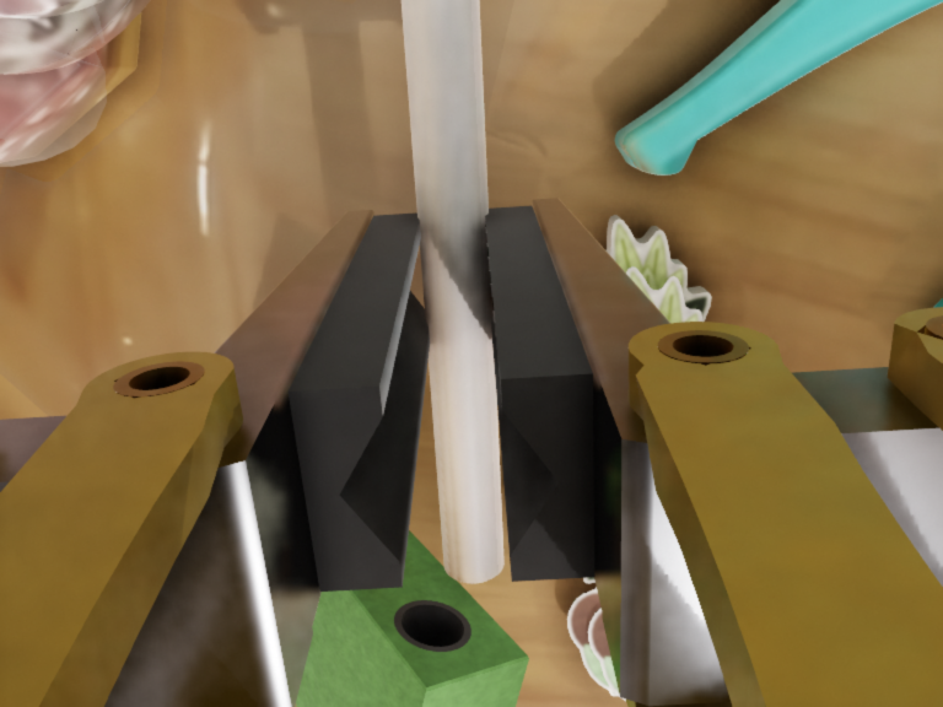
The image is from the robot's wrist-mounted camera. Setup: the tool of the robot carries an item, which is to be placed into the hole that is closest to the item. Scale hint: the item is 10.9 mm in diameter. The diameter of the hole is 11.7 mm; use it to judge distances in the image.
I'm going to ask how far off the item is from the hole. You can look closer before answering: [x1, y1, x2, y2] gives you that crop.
[290, 297, 700, 707]
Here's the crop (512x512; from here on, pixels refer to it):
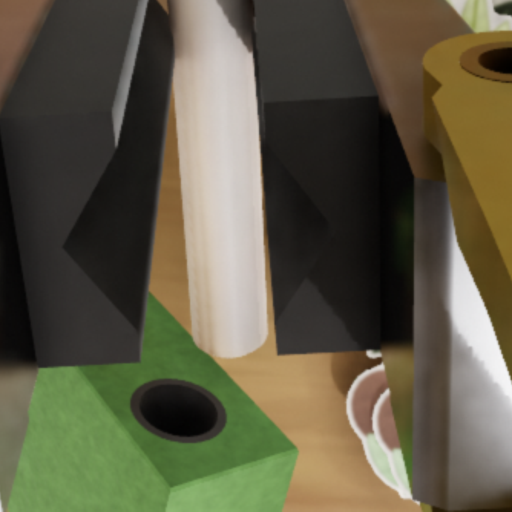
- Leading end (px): [230, 337]
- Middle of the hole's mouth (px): [178, 409]
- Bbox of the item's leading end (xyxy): [193, 315, 267, 360]
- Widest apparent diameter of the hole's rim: 80 px
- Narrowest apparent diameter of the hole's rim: 50 px
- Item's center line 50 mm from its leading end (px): [210, 12]
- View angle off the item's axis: 54°
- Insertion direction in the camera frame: [-0.21, 0.93, 0.31]
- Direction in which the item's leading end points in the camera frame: [0.05, 0.93, 0.36]
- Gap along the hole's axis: 12 mm
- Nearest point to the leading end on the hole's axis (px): [194, 342]
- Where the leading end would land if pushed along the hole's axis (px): [214, 402]

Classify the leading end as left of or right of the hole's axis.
Right

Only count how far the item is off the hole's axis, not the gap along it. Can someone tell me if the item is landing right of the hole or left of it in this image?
It's landing right of it.

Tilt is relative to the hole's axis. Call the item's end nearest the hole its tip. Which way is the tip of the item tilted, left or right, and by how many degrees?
Right, 14 degrees

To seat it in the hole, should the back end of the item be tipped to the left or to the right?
right

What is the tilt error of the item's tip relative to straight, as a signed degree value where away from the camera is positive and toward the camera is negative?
+5°

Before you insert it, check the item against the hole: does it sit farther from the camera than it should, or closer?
Farther

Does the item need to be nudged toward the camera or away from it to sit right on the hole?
Toward it
